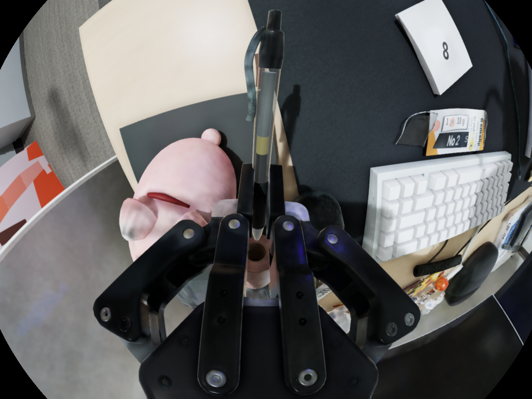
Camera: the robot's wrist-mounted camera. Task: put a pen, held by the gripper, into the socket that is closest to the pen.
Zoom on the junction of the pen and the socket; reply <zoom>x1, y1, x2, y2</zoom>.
<zoom>190, 190, 290, 290</zoom>
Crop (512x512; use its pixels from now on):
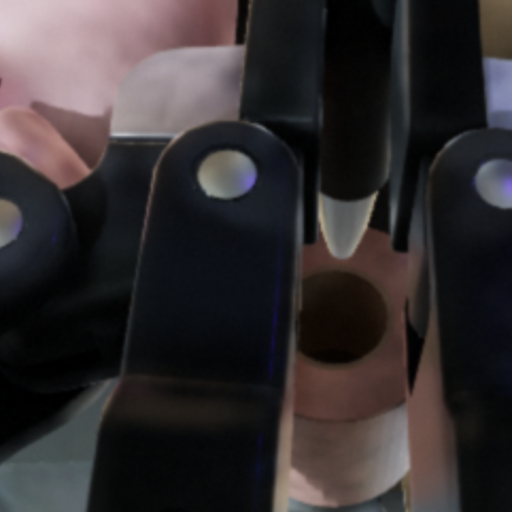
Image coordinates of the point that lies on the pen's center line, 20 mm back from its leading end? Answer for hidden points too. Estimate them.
(348,157)
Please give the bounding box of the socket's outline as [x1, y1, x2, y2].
[281, 270, 388, 364]
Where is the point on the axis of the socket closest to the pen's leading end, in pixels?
(335,306)
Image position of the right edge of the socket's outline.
(388,318)
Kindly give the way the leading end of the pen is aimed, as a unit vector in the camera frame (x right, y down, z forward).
[-0.08, 0.75, 0.65]
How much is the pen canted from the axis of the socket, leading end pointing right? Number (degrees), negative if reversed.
-1.1
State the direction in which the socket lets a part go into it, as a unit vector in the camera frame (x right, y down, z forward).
[-0.06, 0.66, 0.75]
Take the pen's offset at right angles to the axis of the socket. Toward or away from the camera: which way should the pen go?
Toward the camera
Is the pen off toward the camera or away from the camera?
away from the camera
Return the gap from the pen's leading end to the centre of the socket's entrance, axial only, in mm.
3.2
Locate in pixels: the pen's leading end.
(341,249)
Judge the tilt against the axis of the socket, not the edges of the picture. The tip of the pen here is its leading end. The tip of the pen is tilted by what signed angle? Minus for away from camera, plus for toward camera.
+7.4°
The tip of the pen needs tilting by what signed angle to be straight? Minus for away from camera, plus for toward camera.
-7.4°
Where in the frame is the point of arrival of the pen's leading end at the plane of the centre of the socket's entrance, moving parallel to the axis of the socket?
(341,260)
